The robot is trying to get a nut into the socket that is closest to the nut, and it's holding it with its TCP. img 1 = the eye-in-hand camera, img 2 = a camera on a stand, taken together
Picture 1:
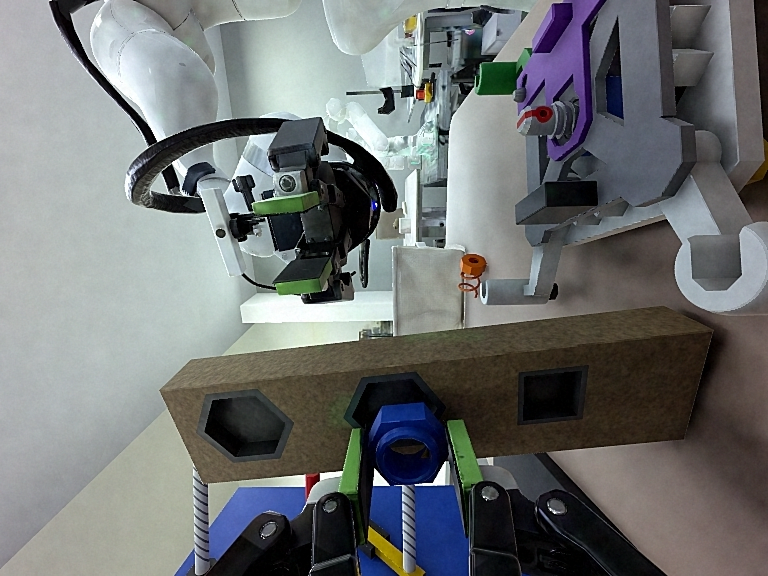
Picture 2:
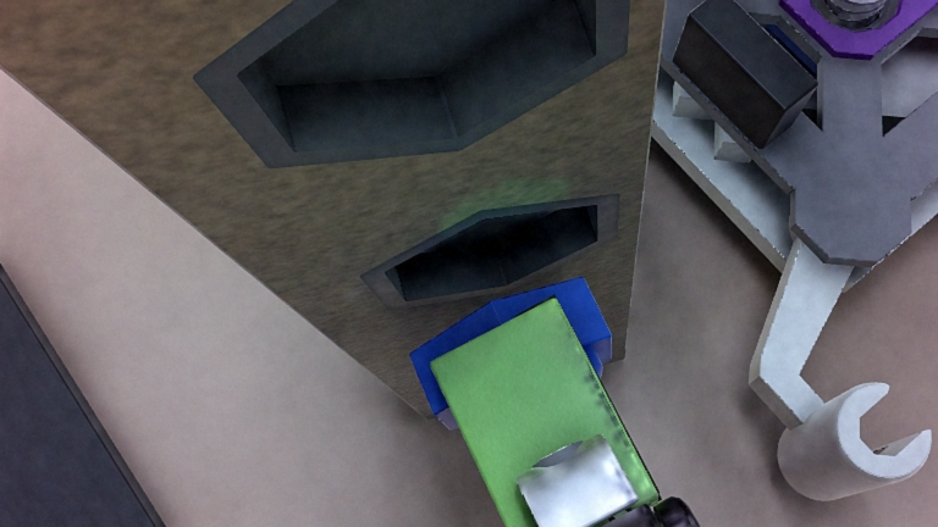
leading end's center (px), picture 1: (406, 434)
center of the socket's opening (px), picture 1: (394, 412)
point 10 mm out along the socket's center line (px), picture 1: (394, 427)
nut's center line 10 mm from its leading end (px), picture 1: (407, 450)
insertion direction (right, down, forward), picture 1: [0.00, -0.35, 0.94]
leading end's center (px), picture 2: (501, 327)
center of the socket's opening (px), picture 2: (496, 255)
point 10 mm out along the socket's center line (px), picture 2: (511, 306)
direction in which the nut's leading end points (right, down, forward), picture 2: [-0.39, -0.87, 0.31]
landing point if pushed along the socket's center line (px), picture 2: (482, 268)
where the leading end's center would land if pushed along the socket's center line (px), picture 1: (405, 416)
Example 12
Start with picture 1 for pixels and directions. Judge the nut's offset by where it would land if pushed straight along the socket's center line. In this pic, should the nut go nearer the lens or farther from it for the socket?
Nearer
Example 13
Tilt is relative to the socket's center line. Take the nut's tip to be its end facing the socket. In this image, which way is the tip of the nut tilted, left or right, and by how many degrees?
Right, 2 degrees
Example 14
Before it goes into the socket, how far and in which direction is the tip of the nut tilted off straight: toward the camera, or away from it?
7° away from the camera
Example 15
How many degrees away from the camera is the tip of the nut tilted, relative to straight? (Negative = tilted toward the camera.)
7°
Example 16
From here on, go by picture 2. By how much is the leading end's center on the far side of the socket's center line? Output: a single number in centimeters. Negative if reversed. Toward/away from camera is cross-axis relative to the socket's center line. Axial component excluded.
0.5
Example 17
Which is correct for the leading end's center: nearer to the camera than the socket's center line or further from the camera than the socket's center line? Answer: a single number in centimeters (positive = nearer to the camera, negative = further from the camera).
-0.5
